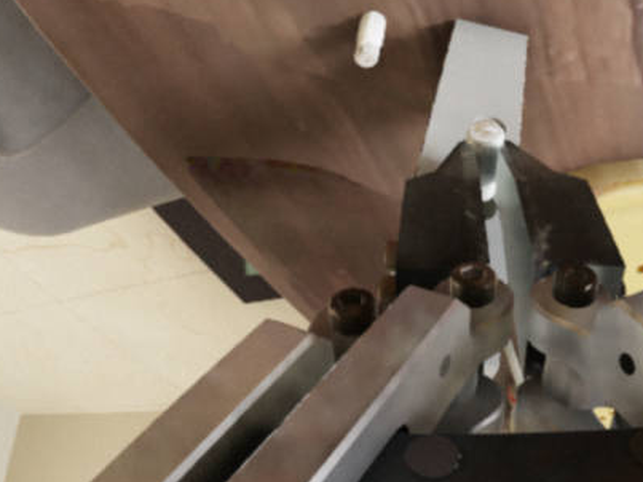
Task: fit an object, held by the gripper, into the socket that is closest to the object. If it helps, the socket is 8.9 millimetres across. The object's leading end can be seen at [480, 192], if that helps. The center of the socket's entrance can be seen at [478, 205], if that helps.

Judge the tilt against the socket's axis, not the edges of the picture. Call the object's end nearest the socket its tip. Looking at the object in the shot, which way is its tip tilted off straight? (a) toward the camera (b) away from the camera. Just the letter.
b
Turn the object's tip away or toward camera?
toward
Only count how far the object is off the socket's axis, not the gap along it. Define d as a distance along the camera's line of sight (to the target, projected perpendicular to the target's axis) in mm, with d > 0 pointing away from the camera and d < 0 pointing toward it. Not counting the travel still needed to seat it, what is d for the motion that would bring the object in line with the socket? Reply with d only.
-3.7
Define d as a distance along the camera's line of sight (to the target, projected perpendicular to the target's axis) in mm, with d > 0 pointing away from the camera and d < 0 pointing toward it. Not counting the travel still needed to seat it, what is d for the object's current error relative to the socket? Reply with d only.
3.7
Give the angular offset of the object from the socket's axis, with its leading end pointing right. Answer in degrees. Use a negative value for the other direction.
9
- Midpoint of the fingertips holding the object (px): [481, 149]
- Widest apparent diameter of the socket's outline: 39 px
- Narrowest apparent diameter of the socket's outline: 28 px
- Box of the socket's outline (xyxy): [459, 191, 497, 220]
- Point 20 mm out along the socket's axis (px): [499, 143]
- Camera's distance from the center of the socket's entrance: 13.6 cm
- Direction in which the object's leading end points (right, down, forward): [-0.04, 0.58, 0.81]
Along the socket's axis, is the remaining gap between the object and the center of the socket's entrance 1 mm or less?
Yes
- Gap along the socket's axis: 0.5 mm
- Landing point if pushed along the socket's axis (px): [480, 193]
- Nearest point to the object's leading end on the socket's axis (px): [479, 203]
